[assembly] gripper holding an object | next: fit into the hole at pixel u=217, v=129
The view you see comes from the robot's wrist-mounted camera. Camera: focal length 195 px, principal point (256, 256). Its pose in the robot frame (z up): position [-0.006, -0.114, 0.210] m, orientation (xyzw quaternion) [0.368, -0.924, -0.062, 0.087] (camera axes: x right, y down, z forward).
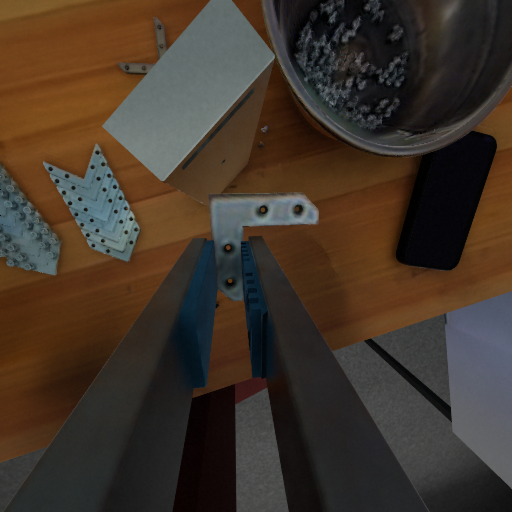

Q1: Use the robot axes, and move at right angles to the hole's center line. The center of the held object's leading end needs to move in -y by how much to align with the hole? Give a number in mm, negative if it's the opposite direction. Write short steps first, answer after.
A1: Move right ≈ 20.0 mm, along [0.00, -0.99, 0.13]
Move away from the camera ≈ 5.1 mm, along [0.00, -0.13, -0.99]
y: 20.0 × -0.99 + 5.1 × -0.13 = -20.5 mm
=> 20.5

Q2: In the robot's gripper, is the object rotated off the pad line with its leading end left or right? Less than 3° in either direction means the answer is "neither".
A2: left

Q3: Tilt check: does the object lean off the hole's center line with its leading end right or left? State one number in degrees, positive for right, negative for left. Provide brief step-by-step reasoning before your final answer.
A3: Leading end at (208, 194)
30 mm back along its center line: (262, 245)
If it were straight, that would be at (262, 245)
The difference has a component of 1.0 px right
At about 2.34 px/mm, that's 1.0 / 2.34 = 0.4 mm
Its rear end leans asin(0.4 / 30) = 1° that way, so its leading end points left
=> -1

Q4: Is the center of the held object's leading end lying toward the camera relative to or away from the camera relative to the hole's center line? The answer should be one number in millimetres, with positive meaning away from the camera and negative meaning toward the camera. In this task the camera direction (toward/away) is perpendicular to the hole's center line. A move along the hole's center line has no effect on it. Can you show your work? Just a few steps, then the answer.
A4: Leading end at (208, 194), hole at (217, 129)
Gap along the axis ≈ 13.7 mm
Pushed straight in, it lands at (180, 167)
Its miss has a component of 4.9 px toward the camera
Scale that way ≈ 0.96 px/mm
Offset = 4.9 / 0.96 = 5.1 mm
=> -5.1

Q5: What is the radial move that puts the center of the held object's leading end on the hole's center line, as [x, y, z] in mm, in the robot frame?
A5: [0.0, -20.5, -2.5]

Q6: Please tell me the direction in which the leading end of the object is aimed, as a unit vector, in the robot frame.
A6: [1.00, 0.01, 0.00]

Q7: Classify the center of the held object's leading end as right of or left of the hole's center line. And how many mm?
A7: left, 20.0 mm

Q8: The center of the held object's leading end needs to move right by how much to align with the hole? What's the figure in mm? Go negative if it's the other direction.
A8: 20.0
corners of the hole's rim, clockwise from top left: (255, 85), (254, 92), (183, 170), (180, 167)
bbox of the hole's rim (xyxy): [180, 85, 255, 170]
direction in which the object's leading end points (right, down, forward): [-0.72, -0.66, -0.21]
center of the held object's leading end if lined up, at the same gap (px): (243, 157)
